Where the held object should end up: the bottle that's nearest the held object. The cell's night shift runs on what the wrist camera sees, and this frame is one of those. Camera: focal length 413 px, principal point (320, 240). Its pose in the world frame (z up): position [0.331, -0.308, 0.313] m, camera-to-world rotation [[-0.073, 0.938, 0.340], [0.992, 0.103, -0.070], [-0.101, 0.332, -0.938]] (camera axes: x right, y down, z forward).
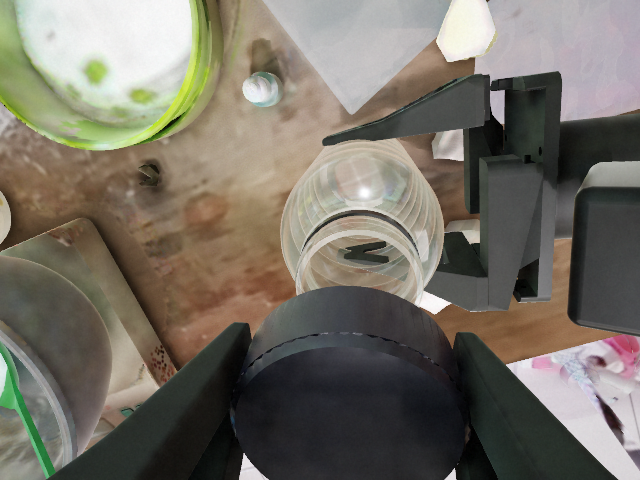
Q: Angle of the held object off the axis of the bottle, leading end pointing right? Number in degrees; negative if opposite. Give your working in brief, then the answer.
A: Leading end at (349, 373)
10 mm back along its center line: (347, 416)
If it were straight, that would be at (347, 411)
The difference has a component of 0.0 px right
At about 6.06 px/mm, that's 0.0 / 6.06 = 0.0 mm
Its rear end leans asin(0.0 / 10) = 0° that way
Answer: 0
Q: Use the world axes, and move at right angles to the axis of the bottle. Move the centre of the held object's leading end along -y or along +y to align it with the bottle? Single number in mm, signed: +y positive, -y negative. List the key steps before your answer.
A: Move right ≈ 1.2 mm, along [-0.07, 1.00, 0.00]
Move farther from the camera ≈ 3.7 mm, along [1.00, 0.07, 0.00]
y: 1.2 × 1.0 + 3.7 × 0.07 = 1.5 mm
Answer: +1.5
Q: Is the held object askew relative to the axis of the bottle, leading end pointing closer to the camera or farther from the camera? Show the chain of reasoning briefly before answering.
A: If it were straight, the held object would be seen about 37° from end-on
It's seen about 43° from end-on
Its rear end leans 43 - 37 = 6° farther from the camera, so its leading end points closer to the camera
Answer: Closer
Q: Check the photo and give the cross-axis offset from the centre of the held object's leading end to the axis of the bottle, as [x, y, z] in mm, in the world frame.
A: [3.6, 1.5, 0.0]
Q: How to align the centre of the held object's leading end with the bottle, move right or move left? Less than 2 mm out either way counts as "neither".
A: neither
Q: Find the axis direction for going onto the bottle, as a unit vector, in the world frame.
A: [0.00, 0.00, -1.00]
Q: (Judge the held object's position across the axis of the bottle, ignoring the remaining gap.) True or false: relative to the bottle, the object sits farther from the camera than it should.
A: False
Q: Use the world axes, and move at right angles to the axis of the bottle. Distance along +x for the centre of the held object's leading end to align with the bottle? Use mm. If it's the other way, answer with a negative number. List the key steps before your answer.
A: Move right ≈ 1.2 mm, along [-0.07, 1.00, 0.00]
Move farther from the camera ≈ 3.7 mm, along [1.00, 0.07, 0.00]
x: 1.2 × -0.07 + 3.7 × 1.0 = 3.6 mm
Answer: +3.6
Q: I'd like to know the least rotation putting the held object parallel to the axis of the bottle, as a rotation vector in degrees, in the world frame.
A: [0, -6, 0]
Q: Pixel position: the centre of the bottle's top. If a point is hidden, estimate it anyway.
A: (358, 289)
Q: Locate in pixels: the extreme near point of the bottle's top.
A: (361, 229)
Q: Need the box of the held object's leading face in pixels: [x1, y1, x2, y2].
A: [248, 285, 456, 444]
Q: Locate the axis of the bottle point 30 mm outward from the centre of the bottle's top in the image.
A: (356, 350)
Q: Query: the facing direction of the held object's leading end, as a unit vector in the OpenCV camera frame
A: [0.10, -0.43, 0.90]
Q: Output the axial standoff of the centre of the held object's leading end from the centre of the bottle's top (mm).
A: 42.8 mm
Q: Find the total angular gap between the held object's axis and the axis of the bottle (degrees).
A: 6 degrees
